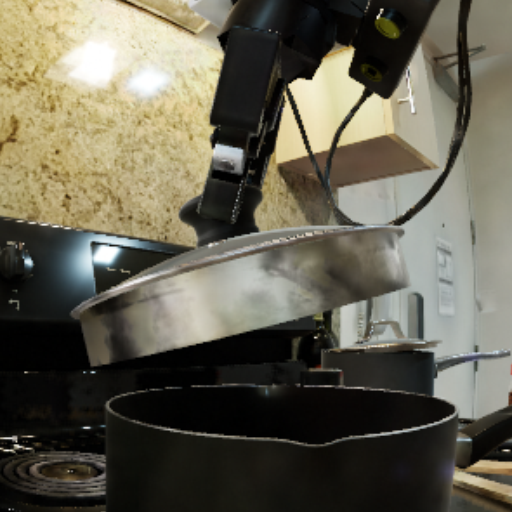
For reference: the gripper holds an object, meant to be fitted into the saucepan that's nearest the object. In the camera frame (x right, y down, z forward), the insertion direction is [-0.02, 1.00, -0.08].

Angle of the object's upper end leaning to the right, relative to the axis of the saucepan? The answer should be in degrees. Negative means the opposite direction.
-14
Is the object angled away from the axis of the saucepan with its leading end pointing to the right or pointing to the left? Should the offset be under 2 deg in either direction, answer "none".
right
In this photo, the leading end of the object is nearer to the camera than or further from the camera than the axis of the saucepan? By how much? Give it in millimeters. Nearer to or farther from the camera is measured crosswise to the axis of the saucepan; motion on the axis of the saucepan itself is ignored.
Unclear from this view: somewhere between 15 mm nearer and 15 mm further. I'd look again from closer, or from another side.
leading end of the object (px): [251, 327]
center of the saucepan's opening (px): [283, 404]
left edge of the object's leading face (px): [101, 363]
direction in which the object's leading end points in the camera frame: [0.24, 0.97, -0.07]
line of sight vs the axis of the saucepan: 82 deg
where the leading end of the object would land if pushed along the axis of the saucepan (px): [250, 402]
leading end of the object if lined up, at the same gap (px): [285, 327]
